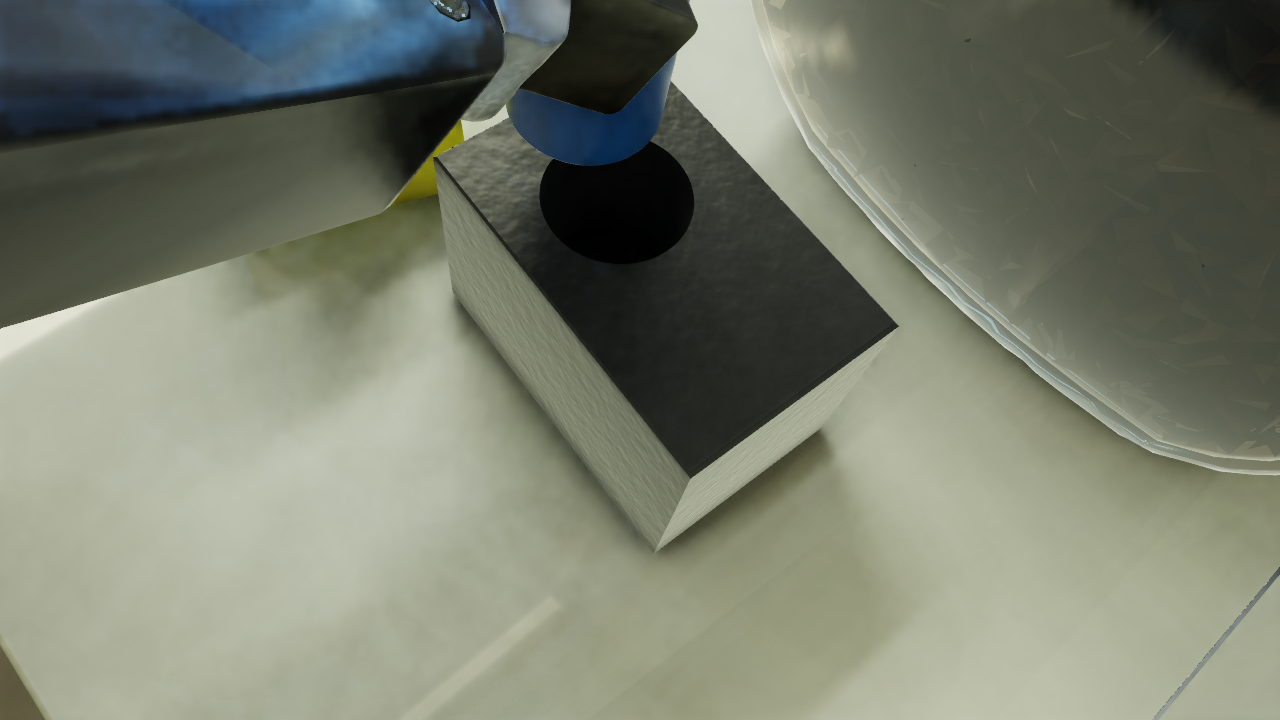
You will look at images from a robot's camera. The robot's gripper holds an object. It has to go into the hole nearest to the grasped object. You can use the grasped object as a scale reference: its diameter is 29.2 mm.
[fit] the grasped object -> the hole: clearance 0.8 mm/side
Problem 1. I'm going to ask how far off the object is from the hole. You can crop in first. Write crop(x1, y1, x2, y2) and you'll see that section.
crop(340, 0, 790, 450)
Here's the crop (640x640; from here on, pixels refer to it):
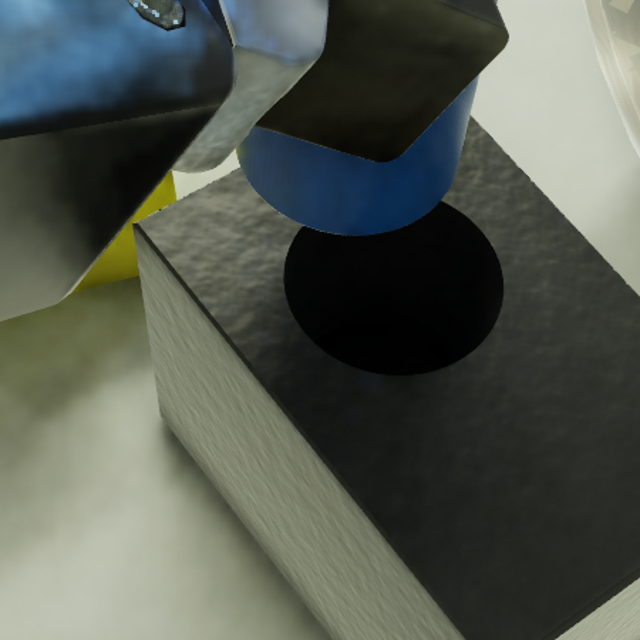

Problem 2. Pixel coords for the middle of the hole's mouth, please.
[394, 279]

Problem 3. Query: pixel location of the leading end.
[347, 145]

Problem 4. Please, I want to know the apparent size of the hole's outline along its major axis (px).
221 px

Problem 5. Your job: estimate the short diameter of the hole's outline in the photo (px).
184 px

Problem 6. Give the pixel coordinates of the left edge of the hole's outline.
[283, 265]

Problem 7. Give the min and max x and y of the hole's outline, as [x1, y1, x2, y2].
[284, 189, 503, 374]

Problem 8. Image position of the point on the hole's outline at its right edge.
[504, 292]

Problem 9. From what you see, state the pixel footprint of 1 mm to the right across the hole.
7.2

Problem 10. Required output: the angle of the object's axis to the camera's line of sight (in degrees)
40 degrees

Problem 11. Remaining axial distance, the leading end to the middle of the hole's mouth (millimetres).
17.9 mm

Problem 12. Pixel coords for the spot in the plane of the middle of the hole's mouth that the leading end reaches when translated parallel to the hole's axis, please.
[340, 228]

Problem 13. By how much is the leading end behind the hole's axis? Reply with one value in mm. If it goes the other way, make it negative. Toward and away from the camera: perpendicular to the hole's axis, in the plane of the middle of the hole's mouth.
7.5

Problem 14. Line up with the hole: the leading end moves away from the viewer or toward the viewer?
toward

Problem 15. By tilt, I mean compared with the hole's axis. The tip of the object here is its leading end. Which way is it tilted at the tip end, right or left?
left

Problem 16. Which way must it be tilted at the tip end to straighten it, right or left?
right
